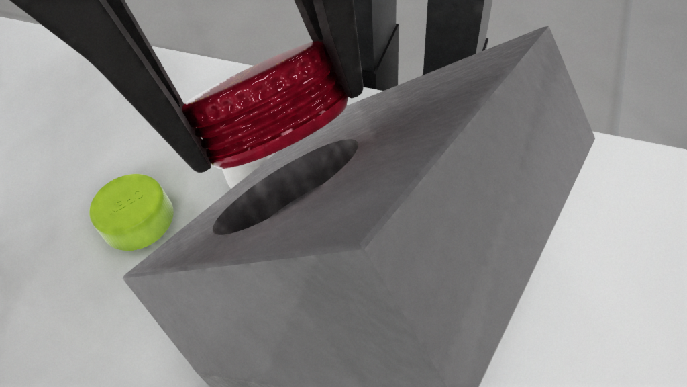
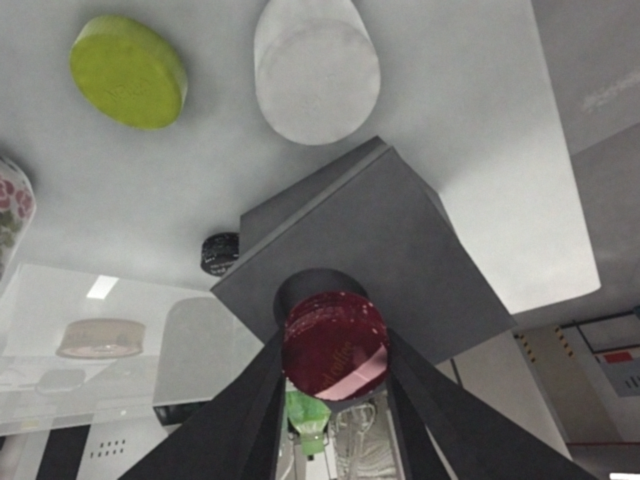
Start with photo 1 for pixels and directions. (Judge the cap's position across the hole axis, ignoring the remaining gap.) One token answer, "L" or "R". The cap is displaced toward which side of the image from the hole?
R
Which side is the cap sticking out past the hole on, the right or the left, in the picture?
right
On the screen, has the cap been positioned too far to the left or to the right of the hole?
It has been positioned too far to the right.
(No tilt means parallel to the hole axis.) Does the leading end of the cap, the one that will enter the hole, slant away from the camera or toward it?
away
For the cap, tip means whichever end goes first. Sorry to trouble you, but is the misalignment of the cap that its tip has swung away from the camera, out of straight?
Yes
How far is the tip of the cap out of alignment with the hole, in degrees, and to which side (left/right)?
5 degrees, left
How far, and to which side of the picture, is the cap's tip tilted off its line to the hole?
5° to the left
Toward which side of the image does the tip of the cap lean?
Left
